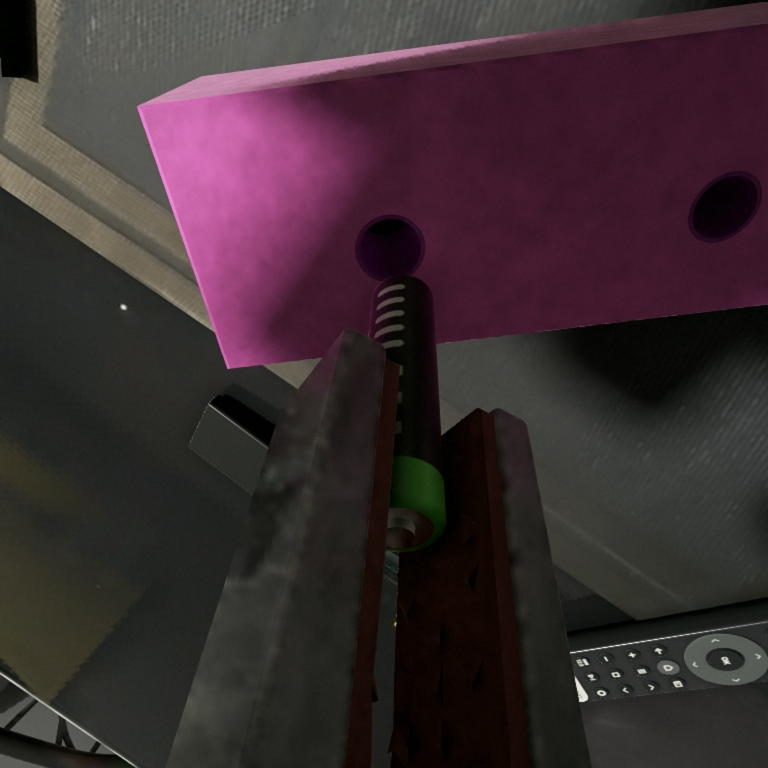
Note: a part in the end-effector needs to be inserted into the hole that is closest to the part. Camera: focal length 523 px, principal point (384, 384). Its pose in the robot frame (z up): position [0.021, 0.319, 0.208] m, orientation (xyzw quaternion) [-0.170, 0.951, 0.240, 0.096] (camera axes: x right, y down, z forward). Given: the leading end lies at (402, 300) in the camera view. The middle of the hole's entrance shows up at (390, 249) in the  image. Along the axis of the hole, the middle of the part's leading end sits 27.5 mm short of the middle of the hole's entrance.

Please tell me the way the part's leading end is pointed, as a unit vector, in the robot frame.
[0.29, -0.21, -0.94]
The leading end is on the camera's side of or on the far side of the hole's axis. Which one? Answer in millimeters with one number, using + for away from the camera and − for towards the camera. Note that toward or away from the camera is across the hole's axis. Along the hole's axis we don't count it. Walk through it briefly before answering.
Leading end at (402, 300), hole at (390, 249)
Gap along the axis ≈ 27.5 mm
Pushed straight in, it lands at (392, 240)
Its miss has a component of 9.2 px towards the camera
Scale that way ≈ 4.6 px/mm
Offset = 9.2 / 4.6 = 2.0 mm
=> -2.0
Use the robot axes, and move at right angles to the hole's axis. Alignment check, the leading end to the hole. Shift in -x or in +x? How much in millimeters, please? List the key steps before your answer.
Move right ≈ -0.7 mm, along [-0.85, -0.44, -0.28]
Move away from the camera ≈ 2.0 mm, along [-0.39, 0.90, -0.21]
x: -0.7 × -0.85 + 2.0 × -0.39 = -0.2 mm
=> -x, 0.2 mm
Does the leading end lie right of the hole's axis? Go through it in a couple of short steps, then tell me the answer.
Leading end at (402, 300), hole at (390, 249)
Gap along the axis ≈ 27.5 mm
Pushed straight in, it lands at (392, 240)
Its miss has a component of 3.4 px right
Scale that way ≈ 4.78 px/mm
Offset = 3.4 / 4.78 = 0.7 mm
=> Yes
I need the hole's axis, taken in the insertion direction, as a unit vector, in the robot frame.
[0.35, -0.07, -0.94]
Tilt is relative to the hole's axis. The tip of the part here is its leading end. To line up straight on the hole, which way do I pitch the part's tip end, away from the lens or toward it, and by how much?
Away from the lens, 6°
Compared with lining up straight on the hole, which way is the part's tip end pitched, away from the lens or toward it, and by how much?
Toward the lens, 6°
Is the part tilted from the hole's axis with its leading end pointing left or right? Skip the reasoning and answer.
Right
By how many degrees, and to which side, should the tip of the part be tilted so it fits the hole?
6° to the left
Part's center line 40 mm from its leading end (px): (397, 503)
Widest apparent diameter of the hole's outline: 62 px
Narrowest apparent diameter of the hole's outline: 59 px
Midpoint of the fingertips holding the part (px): (401, 420)
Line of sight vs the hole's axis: 22 degrees
